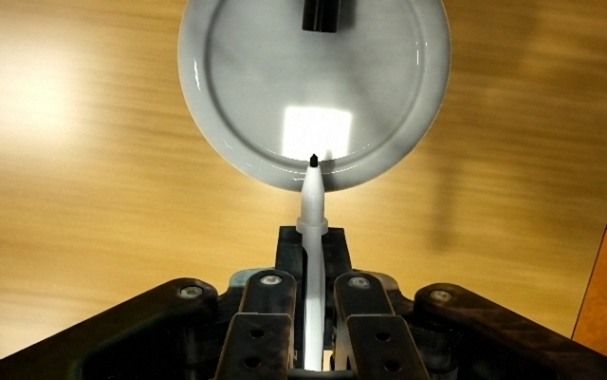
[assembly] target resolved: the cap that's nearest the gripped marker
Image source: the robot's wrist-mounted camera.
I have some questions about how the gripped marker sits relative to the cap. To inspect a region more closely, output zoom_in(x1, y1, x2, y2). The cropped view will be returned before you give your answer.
zoom_in(150, 0, 480, 330)
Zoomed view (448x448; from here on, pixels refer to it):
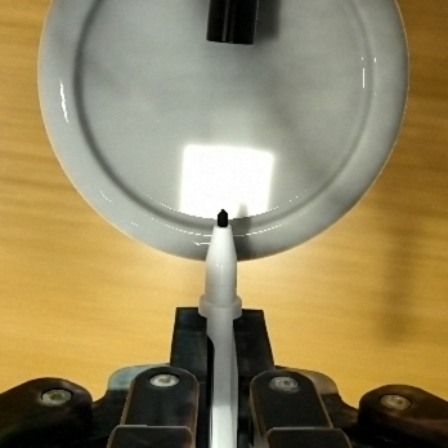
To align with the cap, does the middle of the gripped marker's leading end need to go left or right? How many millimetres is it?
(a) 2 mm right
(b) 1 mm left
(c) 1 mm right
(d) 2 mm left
d
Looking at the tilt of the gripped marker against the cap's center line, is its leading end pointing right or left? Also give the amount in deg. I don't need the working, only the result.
Left, 3.6°
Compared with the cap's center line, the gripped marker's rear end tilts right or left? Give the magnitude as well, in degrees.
Right, 3.6°
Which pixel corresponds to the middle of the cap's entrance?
[230, 42]
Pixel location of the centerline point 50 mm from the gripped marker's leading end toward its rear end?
[217, 413]
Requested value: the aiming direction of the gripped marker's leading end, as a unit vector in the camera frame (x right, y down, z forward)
[0.02, -0.95, -0.32]
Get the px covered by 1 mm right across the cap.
4.9
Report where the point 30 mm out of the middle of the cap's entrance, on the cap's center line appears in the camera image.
[216, 188]
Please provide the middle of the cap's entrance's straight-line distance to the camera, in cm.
16.1 cm
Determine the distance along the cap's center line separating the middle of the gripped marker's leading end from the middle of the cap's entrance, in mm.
34 mm
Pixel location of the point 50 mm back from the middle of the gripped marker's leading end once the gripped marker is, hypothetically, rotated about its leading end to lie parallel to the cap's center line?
[203, 415]
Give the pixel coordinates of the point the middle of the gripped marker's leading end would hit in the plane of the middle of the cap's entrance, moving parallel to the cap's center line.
[238, 43]
